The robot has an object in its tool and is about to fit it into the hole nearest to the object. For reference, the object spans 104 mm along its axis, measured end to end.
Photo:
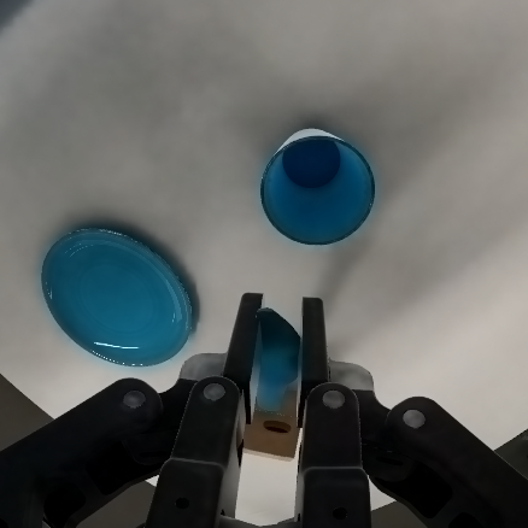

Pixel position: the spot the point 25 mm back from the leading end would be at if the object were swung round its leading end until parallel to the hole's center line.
(269, 399)

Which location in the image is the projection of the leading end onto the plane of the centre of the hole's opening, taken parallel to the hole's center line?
(268, 409)

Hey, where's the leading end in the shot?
(268, 408)

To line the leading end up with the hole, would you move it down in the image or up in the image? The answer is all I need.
down

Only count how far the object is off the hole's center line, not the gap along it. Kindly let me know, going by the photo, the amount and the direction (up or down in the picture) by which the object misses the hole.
Up, 9 mm

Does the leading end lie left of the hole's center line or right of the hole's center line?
left

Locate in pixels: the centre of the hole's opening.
(277, 426)

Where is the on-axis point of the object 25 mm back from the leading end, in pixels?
(270, 395)

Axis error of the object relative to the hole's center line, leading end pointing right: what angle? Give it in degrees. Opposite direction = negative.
-1

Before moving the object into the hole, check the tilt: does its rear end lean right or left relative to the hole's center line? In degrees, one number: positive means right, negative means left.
1

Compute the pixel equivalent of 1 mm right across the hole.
2.0

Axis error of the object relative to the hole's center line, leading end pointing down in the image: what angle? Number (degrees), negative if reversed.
5

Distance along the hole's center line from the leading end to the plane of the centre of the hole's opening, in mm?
Can't tell exactly from nearly end-on: about 0 to 6 mm. A look from the side would settle it.
